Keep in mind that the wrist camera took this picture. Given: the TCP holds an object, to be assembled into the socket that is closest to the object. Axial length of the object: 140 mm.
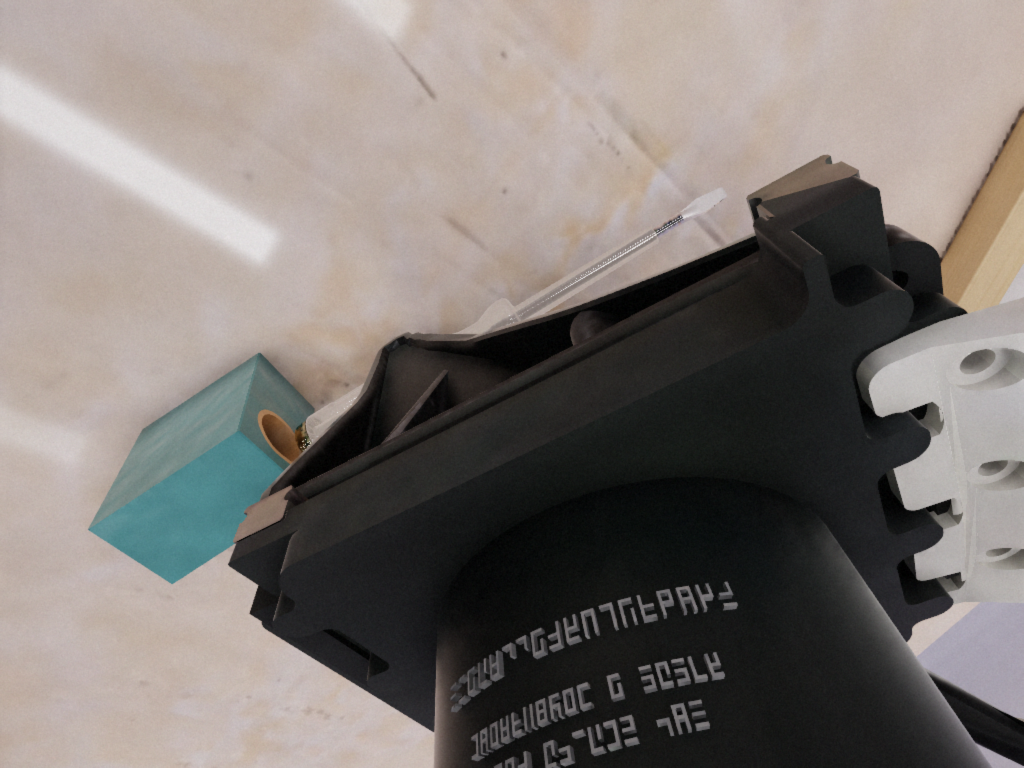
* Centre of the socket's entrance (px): (281, 437)
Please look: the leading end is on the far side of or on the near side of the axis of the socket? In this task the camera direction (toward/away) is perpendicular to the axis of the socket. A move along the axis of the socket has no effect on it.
Far side
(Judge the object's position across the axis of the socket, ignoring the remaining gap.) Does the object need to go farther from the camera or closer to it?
Closer to the camera, by 5.0 mm.
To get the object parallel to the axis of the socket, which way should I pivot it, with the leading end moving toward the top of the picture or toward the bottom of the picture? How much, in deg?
2 degrees down
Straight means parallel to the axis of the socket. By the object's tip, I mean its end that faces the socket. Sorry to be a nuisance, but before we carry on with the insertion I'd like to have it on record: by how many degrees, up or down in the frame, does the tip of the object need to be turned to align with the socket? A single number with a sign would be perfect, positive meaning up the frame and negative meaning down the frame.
-2°
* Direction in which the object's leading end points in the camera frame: [-0.85, 0.50, 0.13]
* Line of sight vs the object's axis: 62 degrees
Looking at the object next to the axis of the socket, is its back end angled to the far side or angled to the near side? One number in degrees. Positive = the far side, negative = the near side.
-6
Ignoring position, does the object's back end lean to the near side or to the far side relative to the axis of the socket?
Near side
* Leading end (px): (306, 446)
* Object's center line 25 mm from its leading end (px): (374, 404)
